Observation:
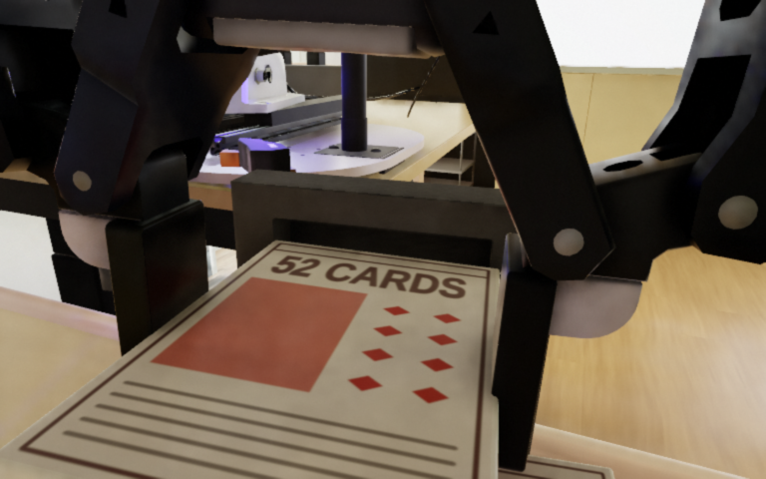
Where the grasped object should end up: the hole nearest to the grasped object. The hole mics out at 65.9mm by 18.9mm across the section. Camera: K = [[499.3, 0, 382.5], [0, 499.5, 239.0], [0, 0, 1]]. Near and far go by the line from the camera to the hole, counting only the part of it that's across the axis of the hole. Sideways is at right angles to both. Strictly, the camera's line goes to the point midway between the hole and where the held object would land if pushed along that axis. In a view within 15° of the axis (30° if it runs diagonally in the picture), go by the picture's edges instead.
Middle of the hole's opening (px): (377, 258)
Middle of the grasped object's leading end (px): (380, 282)
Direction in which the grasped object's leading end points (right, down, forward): [0.22, -0.32, 0.92]
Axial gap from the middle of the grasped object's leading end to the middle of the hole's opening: 6.1 mm
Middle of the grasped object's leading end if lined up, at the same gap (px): (372, 266)
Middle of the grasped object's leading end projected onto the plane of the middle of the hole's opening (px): (385, 273)

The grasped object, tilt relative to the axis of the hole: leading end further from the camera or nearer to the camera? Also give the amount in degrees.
1° further

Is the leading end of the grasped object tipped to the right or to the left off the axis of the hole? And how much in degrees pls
1° right

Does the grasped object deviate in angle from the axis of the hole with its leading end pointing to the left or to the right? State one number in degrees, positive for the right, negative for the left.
1

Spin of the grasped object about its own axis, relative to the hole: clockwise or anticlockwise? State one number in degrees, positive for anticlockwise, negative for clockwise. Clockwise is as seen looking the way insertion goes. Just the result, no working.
-1

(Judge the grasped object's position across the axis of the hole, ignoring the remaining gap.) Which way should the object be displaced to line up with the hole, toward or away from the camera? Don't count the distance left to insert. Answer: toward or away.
toward

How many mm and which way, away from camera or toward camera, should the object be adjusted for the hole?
3.2 mm toward the camera.
